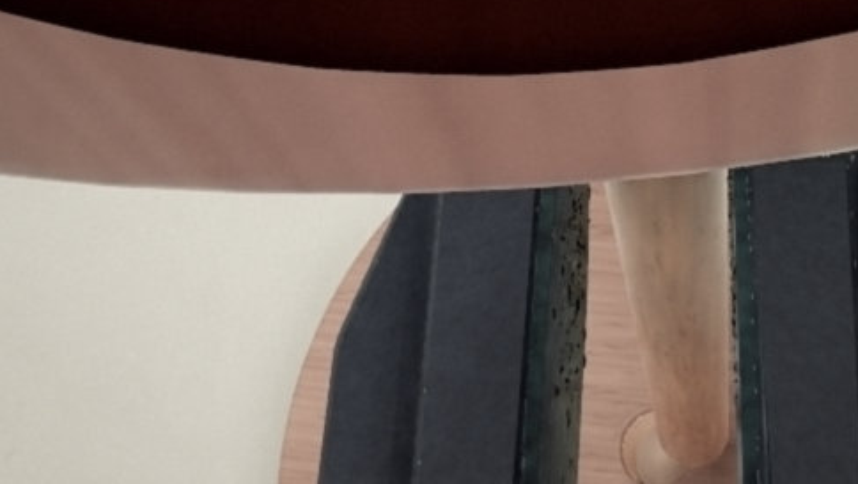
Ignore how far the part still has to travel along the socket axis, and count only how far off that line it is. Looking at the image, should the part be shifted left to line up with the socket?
Yes
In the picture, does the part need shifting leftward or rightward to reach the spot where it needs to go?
It needs shifting leftward.
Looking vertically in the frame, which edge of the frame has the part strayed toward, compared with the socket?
The top edge
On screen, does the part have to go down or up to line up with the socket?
Down
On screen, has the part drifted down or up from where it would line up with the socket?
Up
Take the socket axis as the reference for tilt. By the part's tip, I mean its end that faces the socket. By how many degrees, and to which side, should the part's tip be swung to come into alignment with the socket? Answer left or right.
12 degrees, right
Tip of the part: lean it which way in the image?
Right
